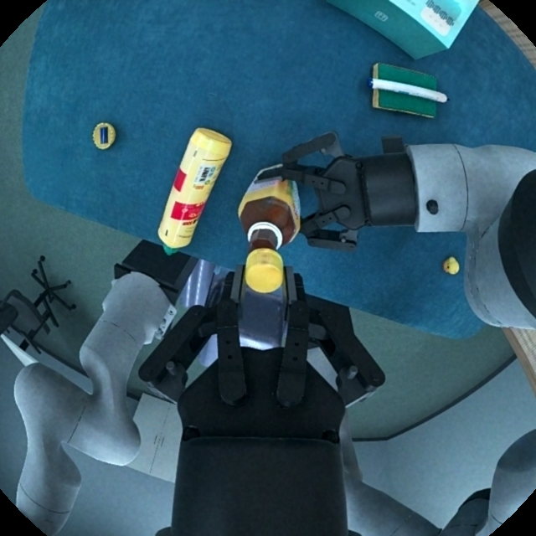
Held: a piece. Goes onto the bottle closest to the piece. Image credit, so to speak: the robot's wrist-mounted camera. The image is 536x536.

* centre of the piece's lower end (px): [264, 263]
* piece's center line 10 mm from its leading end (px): [263, 271]
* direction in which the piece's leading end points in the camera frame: [0.02, -0.65, 0.76]
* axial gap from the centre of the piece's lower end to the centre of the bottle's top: 6.9 mm
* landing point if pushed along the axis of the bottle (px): [264, 258]

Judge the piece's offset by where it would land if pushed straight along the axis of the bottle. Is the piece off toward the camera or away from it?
away

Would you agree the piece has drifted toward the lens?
No

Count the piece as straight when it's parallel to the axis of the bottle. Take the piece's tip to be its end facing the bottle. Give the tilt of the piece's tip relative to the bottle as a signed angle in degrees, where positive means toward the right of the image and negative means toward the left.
-5°

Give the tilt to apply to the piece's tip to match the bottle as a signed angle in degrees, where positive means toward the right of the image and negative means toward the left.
+5°

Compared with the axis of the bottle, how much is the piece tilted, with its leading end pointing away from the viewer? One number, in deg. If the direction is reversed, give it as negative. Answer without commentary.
-4

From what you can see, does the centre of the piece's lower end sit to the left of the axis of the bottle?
no
